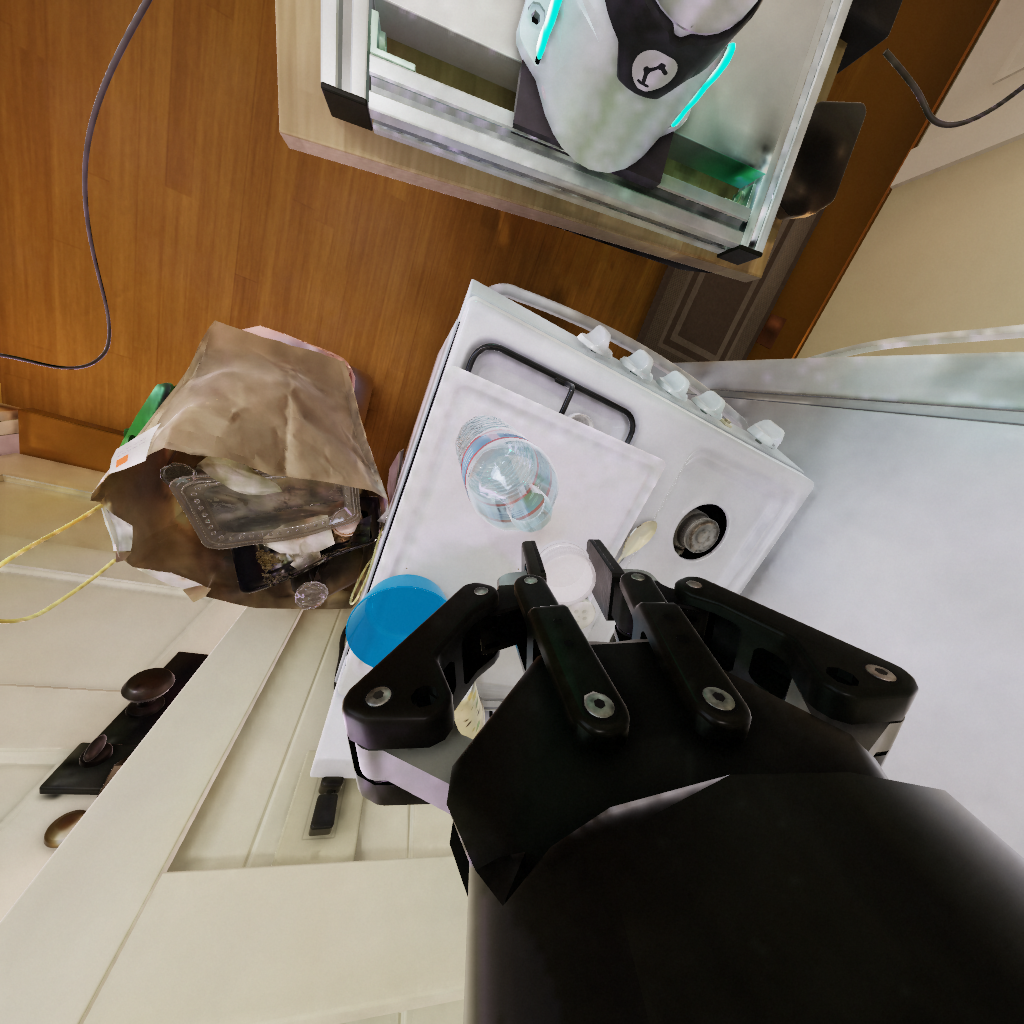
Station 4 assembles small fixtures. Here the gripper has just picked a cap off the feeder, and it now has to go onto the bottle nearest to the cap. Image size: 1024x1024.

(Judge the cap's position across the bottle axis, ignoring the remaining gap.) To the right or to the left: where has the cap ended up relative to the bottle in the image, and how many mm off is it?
To the right, 5.2 mm

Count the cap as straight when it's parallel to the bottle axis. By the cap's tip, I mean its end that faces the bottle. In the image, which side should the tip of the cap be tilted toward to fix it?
Left

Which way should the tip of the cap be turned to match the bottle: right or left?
Left

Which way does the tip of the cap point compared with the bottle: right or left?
Right

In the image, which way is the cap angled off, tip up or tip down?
Tip down

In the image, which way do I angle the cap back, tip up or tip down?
Tip up

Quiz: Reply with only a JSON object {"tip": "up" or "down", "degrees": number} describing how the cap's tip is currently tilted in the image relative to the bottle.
{"tip": "down", "degrees": 4}

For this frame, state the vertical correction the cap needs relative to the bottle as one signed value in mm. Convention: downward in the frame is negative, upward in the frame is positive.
+14.1 mm

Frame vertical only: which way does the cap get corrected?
Toward the top

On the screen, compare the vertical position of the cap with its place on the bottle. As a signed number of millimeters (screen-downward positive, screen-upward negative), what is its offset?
+14.1 mm
